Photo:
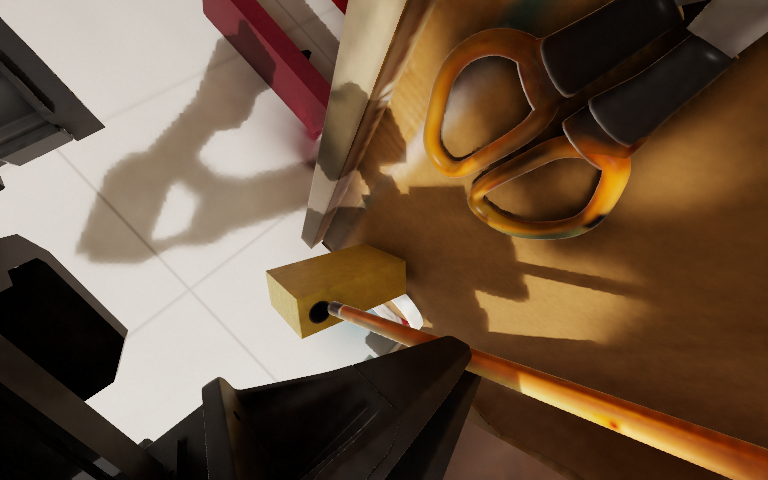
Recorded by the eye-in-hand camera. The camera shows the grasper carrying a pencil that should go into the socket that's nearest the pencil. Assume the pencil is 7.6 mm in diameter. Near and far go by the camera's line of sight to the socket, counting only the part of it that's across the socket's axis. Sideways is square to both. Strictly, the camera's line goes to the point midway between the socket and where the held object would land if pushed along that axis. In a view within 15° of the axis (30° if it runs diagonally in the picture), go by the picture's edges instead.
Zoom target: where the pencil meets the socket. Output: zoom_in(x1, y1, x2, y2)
zoom_in(280, 240, 390, 350)
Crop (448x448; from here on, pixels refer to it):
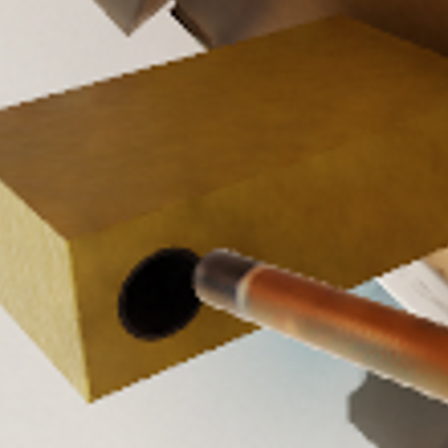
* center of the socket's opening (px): (164, 294)
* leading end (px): (210, 274)
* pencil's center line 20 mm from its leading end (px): (295, 305)
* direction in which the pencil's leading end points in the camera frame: [-0.66, -0.04, 0.75]
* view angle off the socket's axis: 38.2 deg
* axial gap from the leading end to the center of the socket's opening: 14.8 mm
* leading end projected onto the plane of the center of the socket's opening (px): (160, 234)
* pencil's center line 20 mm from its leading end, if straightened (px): (289, 336)
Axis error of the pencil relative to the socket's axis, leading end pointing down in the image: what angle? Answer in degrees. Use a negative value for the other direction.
+9.7
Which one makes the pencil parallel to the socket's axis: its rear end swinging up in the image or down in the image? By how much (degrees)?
9.7 deg down
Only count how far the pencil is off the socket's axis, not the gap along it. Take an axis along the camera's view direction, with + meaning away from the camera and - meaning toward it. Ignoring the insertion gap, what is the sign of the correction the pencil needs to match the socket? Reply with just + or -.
+
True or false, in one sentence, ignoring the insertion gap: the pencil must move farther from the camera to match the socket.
True, it must move farther from the camera.
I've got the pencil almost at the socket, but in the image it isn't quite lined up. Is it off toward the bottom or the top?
top
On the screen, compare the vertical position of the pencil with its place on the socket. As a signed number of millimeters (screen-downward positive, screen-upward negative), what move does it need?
+6.2 mm
